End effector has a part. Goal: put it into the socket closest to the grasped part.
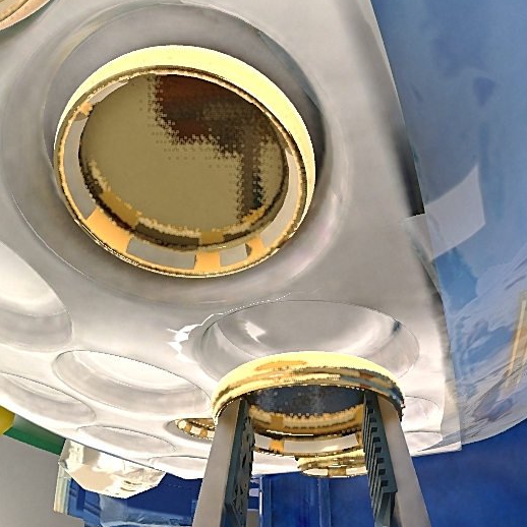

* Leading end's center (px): (308, 400)
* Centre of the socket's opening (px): (308, 364)
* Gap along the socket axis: 16.2 mm
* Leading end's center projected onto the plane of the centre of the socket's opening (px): (306, 360)
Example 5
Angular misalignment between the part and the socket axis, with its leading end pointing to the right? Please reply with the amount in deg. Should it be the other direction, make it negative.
0
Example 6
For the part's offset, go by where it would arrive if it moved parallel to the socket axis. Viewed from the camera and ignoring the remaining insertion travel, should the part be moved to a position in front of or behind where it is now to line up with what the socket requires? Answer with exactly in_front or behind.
behind
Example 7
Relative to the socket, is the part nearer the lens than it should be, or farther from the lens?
Nearer
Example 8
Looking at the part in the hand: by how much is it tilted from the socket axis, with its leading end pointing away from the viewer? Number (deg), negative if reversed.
8
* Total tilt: 8°
